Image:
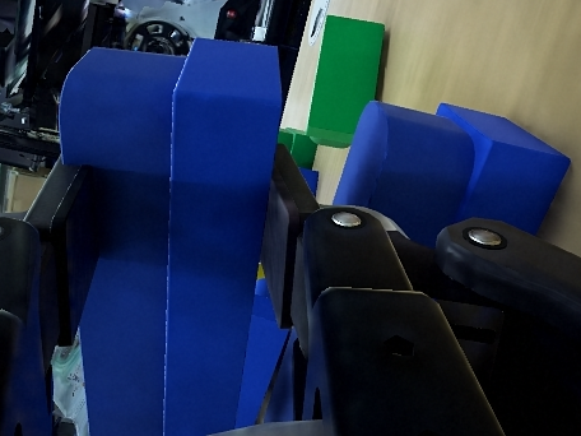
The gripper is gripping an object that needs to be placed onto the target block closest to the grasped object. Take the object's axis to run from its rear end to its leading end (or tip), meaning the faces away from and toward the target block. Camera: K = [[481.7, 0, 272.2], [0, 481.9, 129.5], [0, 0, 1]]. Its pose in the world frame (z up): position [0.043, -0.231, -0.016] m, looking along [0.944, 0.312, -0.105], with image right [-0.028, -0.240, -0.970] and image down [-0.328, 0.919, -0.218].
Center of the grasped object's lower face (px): (248, 294)
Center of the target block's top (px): (311, 313)
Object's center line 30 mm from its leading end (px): (133, 285)
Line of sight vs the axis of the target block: 76 deg
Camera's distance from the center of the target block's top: 14.4 cm

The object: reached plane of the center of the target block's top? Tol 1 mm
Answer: No
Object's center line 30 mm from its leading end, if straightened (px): (134, 272)
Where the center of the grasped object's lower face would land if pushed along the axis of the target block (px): (318, 307)

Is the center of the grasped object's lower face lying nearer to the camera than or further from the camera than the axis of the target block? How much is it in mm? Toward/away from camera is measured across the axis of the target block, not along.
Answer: Nearer, 6.4 mm

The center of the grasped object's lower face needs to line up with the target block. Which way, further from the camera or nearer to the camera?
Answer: Further

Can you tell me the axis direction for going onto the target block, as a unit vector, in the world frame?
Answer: [0.00, 0.00, -1.00]

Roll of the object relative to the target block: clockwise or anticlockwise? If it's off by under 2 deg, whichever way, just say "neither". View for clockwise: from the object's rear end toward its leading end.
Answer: Clockwise

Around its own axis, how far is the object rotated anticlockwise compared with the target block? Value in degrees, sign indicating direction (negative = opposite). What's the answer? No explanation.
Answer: -9

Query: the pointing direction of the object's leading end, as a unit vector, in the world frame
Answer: [0.01, -0.12, -0.99]

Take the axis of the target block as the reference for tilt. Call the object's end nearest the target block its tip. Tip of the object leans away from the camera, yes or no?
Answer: No
